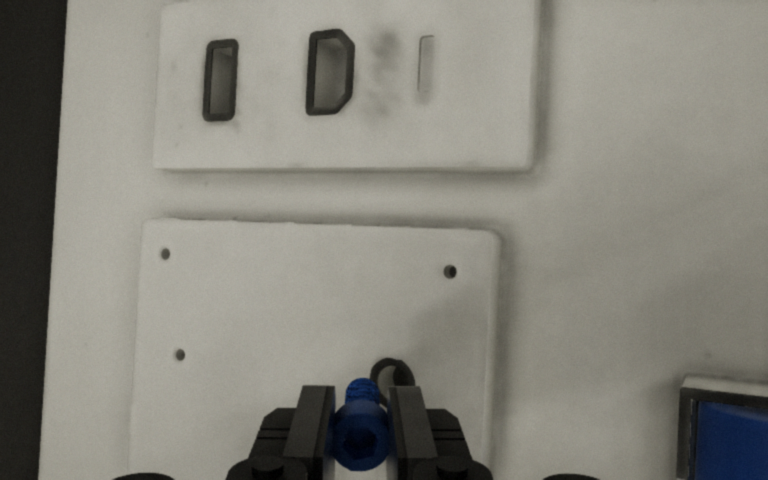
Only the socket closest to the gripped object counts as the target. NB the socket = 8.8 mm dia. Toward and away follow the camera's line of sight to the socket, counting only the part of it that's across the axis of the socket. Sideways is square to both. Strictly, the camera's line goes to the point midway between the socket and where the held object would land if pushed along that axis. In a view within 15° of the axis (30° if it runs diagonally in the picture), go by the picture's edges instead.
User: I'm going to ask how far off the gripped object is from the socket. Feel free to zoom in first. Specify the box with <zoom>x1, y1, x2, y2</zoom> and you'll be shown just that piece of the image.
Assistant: <zoom>230, 270, 440, 480</zoom>
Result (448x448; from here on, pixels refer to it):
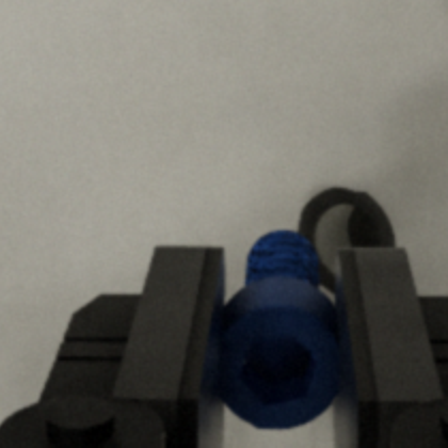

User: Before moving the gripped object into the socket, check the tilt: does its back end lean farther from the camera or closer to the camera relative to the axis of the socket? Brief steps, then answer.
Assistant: Leading end at (282, 262)
20 mm back along its center line: (281, 332)
If it were straight, that would be at (191, 291)
The difference has a component of 61.6 px closer to the camera
At about 8.53 px/mm, that's 61.6 / 8.53 = 7.2 mm
Its back end leans asin(7.2 / 20) = 21° that way, so its leading end points farther from the camera
=> closer

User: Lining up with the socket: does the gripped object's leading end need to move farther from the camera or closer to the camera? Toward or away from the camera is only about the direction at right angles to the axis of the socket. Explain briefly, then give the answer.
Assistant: Leading end at (282, 262), socket at (345, 242)
Gap along the axis ≈ 9.3 mm
Pushed straight in, it lands at (318, 250)
Its miss has a component of 28.1 px farther from the camera
Scale that way ≈ 7.54 px/mm
Offset = 28.1 / 7.54 = 3.7 mm
=> closer

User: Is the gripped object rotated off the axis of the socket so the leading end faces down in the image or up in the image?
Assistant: up
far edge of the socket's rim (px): (313, 252)
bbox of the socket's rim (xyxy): [311, 204, 379, 279]
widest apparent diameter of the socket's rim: 76 px
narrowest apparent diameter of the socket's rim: 67 px
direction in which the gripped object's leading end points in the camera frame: [-0.03, -0.15, 0.99]
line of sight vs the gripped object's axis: 20 degrees
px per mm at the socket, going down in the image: 8.6
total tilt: 29 degrees
